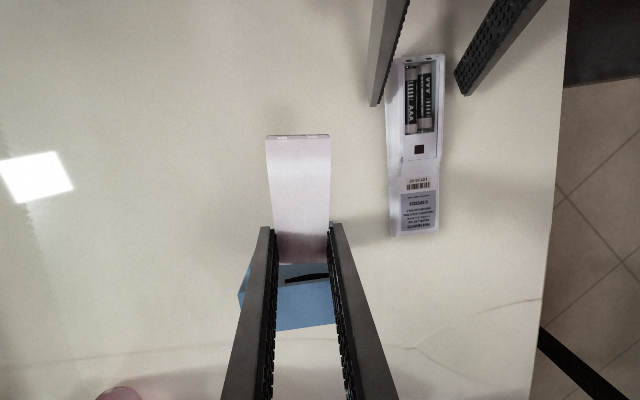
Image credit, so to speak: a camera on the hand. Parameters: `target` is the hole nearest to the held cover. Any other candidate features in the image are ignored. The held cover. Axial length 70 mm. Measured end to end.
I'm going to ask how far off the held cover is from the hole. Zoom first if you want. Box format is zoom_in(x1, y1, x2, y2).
zoom_in(180, 110, 420, 350)
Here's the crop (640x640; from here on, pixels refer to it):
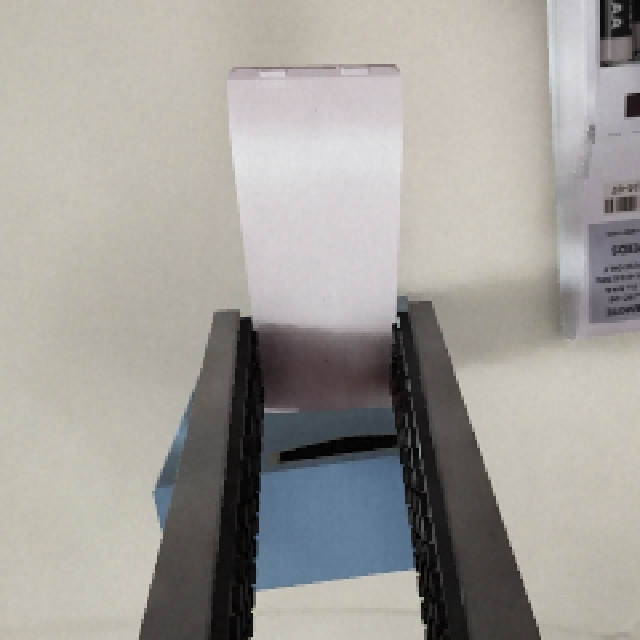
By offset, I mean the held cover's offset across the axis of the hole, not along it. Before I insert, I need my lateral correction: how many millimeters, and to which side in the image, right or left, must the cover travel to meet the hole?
3 mm, right
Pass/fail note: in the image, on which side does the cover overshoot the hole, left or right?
Left
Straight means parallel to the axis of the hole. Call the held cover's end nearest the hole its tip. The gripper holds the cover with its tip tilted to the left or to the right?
The tip is tilted to the left.
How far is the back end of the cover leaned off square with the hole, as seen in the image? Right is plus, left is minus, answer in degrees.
4°
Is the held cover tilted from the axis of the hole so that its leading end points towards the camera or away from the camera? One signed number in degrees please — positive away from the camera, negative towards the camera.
20
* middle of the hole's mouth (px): [348, 445]
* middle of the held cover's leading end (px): [328, 406]
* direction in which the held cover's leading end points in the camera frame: [-0.01, 0.82, 0.57]
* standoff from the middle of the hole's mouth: 9 mm
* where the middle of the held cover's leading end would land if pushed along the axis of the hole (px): [334, 446]
